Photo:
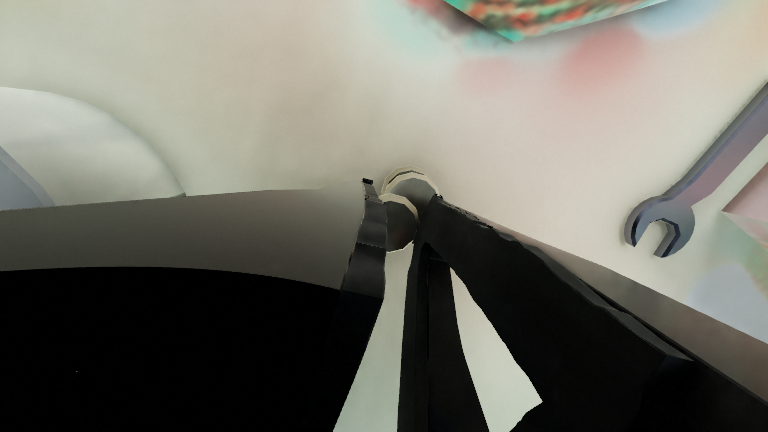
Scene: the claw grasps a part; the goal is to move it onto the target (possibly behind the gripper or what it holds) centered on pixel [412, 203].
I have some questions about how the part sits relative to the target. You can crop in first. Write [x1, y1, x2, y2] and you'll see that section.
[270, 100, 470, 300]
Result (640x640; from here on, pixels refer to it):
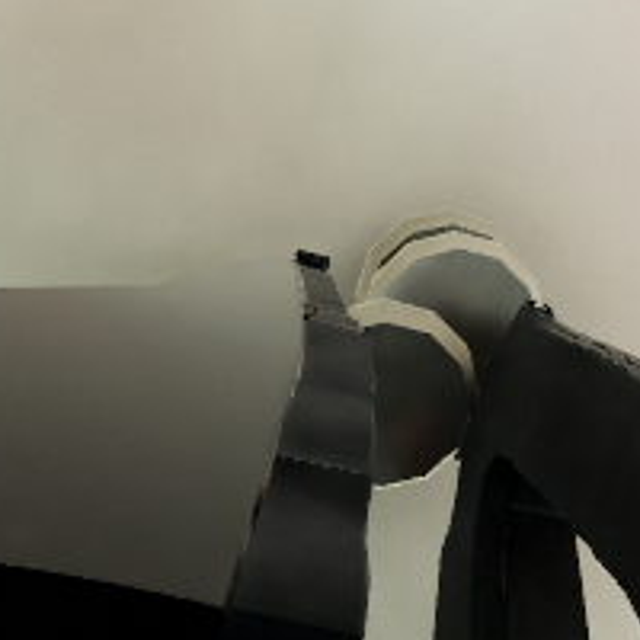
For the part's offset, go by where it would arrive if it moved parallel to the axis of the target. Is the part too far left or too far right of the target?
left
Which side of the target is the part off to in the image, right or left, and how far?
Left, 7.8 mm
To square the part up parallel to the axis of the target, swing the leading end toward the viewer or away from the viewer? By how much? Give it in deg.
4° away
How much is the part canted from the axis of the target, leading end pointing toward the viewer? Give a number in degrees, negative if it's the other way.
4
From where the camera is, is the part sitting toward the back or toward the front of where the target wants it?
back
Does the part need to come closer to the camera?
Yes.
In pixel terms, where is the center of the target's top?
[456, 330]
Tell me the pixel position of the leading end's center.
[380, 387]
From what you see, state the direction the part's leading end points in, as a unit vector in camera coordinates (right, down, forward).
[-0.04, -0.33, 0.94]
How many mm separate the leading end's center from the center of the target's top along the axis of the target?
Unclear from nearly end-on: roughly 0 to 4 mm. A side view would help.
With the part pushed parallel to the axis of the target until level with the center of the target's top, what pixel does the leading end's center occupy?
[379, 380]
